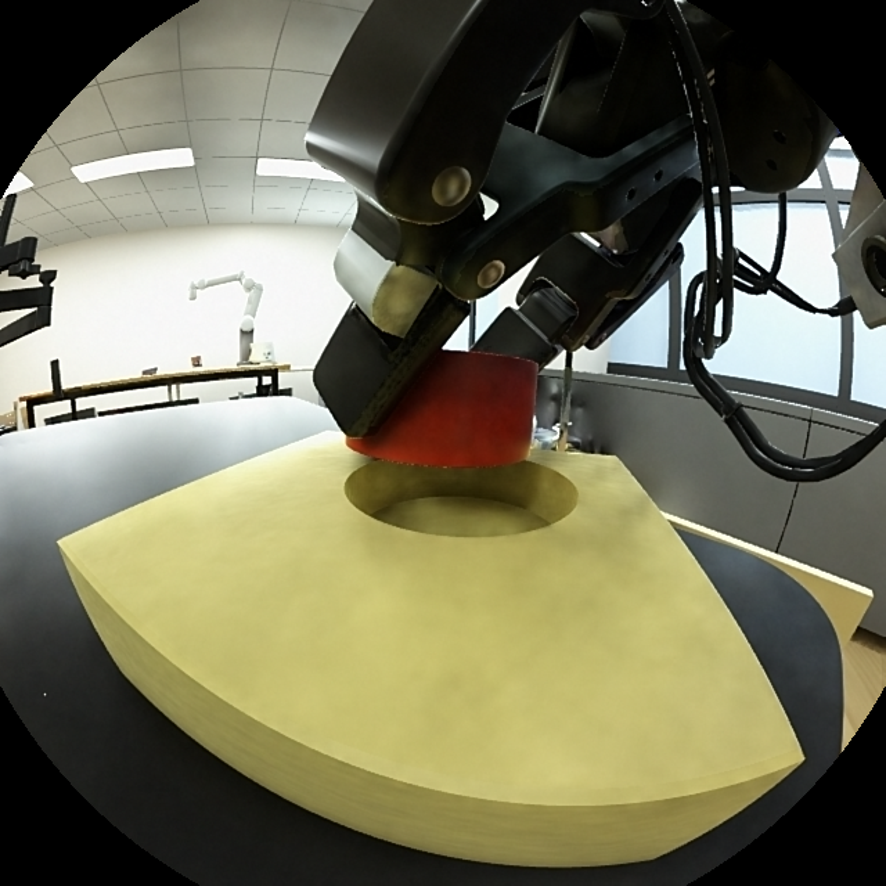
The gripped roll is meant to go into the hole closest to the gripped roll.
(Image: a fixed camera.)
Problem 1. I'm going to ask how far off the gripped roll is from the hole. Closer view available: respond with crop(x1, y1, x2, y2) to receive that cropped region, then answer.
crop(300, 150, 760, 610)
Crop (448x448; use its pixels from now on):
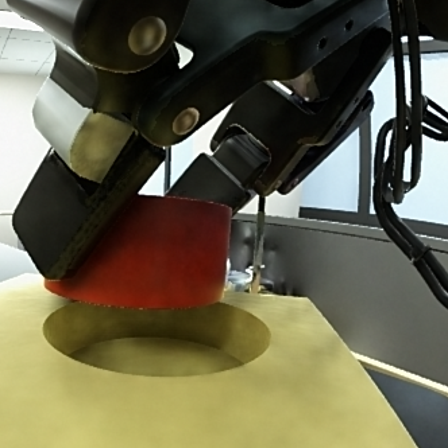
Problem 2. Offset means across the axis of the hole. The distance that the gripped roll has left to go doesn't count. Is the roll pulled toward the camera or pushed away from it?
pushed
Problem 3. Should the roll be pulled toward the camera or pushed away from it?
pulled
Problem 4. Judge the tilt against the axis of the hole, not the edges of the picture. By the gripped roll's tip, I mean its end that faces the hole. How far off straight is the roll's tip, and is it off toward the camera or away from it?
3°, toward the camera
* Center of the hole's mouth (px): (157, 322)
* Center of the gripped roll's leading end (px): (133, 286)
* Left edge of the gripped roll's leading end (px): (47, 280)
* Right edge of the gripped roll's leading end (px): (221, 292)
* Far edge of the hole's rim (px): (155, 293)
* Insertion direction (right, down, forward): [-0.03, 0.97, 0.23]
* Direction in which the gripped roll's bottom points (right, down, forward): [-0.07, 0.98, 0.18]
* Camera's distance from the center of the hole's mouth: 7.9 cm
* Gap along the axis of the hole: 3.4 mm
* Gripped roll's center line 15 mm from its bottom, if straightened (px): (135, 234)
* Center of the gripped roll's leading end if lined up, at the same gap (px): (158, 308)
